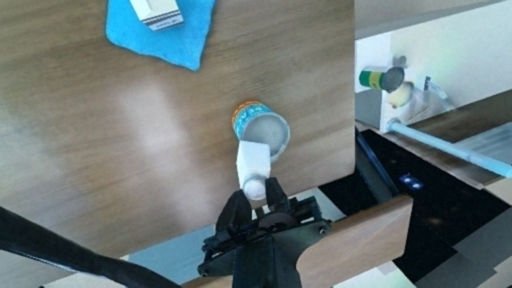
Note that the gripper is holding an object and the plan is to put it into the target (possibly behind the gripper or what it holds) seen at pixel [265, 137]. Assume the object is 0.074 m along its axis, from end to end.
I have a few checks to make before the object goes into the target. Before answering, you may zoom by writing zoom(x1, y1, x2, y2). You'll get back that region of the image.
zoom(190, 90, 320, 220)
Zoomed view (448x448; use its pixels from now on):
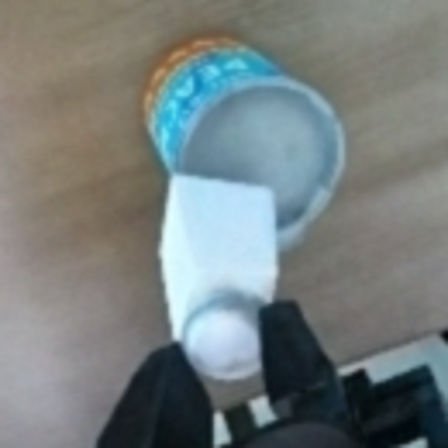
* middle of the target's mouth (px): x=261, y=164
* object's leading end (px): x=213, y=219
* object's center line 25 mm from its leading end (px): x=219, y=254
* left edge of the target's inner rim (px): x=181, y=172
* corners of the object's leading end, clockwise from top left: x=171, y=172, x=272, y=187, x=253, y=262, x=156, y=250
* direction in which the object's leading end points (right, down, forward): [-0.09, -0.44, 0.90]
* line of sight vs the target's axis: 28°
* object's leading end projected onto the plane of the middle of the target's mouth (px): x=210, y=213
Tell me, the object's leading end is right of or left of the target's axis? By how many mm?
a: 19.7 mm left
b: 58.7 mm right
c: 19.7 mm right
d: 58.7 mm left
a
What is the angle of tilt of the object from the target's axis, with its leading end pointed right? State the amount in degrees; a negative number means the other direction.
9
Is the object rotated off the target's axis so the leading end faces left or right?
right
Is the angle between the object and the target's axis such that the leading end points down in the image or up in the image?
up
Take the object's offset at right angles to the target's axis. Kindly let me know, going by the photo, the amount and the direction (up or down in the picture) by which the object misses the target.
Down, 17.9 mm
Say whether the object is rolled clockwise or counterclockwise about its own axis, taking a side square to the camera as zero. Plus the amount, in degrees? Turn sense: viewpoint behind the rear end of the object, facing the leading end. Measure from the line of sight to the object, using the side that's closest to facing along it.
19° clockwise
